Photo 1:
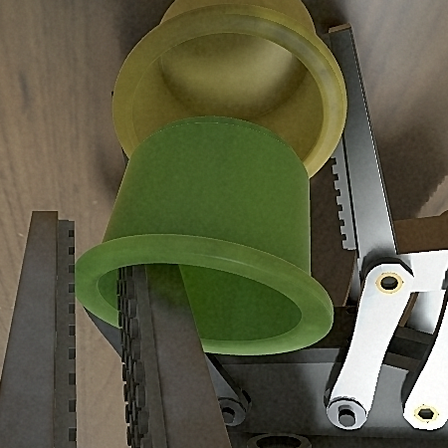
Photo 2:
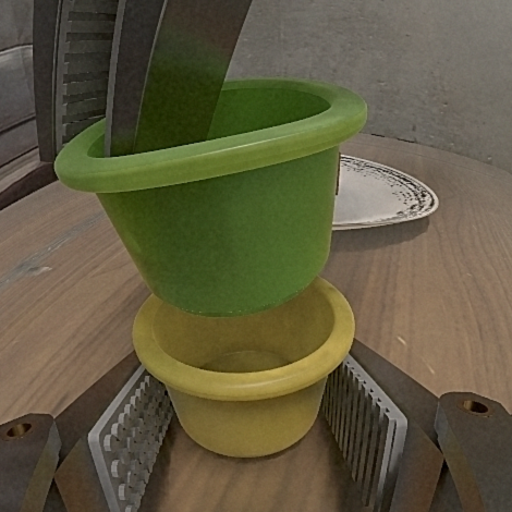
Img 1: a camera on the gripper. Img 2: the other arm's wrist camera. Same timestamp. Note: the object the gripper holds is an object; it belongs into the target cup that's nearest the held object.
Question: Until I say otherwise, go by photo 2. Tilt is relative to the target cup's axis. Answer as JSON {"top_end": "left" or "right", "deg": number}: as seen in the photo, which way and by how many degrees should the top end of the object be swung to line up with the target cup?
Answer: {"top_end": "right", "deg": 6}

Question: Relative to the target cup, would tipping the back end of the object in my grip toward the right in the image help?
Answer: Yes

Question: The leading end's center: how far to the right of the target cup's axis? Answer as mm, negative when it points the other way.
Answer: -0.7

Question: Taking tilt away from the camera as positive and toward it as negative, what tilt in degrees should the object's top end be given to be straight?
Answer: +12°

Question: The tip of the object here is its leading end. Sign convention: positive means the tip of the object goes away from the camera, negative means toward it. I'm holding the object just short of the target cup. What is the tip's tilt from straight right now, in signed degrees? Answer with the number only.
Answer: 12

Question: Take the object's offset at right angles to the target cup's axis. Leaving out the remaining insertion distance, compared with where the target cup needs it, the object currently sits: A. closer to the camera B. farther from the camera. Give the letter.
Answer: A

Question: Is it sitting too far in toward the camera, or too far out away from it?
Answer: Too far in toward the camera
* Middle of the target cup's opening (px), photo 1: (222, 125)
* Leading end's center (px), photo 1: (216, 171)
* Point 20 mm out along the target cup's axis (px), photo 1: (215, 181)
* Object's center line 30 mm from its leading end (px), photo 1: (197, 293)
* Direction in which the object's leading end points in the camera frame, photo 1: [0.21, -0.88, 0.44]
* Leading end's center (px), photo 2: (236, 257)
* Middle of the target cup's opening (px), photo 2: (242, 307)
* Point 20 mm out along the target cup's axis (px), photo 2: (237, 231)
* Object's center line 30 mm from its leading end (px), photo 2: (208, 126)
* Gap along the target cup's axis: 14.7 mm
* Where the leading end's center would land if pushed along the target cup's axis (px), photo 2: (239, 311)
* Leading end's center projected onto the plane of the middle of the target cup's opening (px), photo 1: (222, 131)
